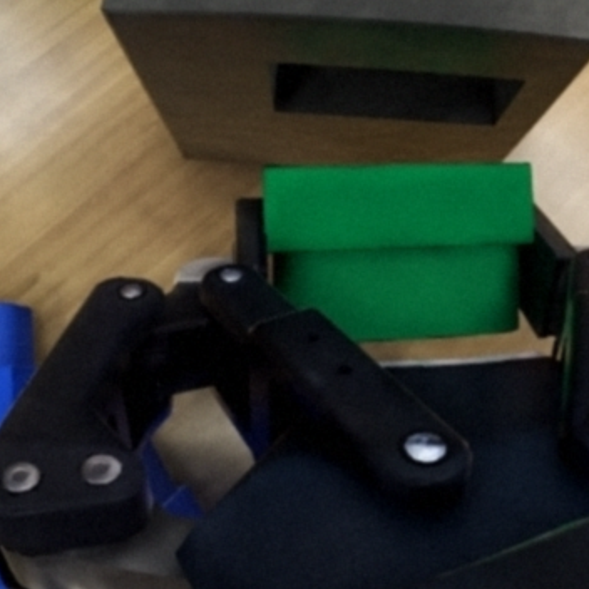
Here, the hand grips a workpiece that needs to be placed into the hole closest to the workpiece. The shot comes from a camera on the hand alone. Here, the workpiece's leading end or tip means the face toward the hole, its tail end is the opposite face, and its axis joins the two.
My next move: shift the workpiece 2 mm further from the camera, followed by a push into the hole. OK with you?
No. Swing the workpiece's tail end 4° to the left and 10° nearer to the camera, pivoting on its leading end. Twist it 3° anticlockwise, as seen from its tail end. Then make that move, and push it straight in.

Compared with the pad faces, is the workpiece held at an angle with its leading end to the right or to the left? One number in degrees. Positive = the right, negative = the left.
0

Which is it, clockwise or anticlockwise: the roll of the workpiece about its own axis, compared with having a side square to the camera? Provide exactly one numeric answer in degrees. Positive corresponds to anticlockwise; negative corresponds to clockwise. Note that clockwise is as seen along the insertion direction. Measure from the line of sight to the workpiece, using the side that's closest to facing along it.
-10

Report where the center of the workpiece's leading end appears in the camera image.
[391, 173]

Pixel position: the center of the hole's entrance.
[392, 96]

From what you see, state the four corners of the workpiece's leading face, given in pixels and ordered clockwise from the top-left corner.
[262, 167], [532, 162], [490, 178], [264, 183]

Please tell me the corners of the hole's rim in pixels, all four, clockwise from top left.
[267, 62], [527, 80], [493, 126], [274, 112]

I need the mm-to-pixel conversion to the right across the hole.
3.8

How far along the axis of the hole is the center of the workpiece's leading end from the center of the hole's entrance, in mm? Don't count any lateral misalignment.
22 mm

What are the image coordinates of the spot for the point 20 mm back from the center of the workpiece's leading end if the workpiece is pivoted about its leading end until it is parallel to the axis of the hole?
[388, 253]

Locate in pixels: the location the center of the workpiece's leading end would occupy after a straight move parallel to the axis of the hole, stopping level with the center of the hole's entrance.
[392, 93]
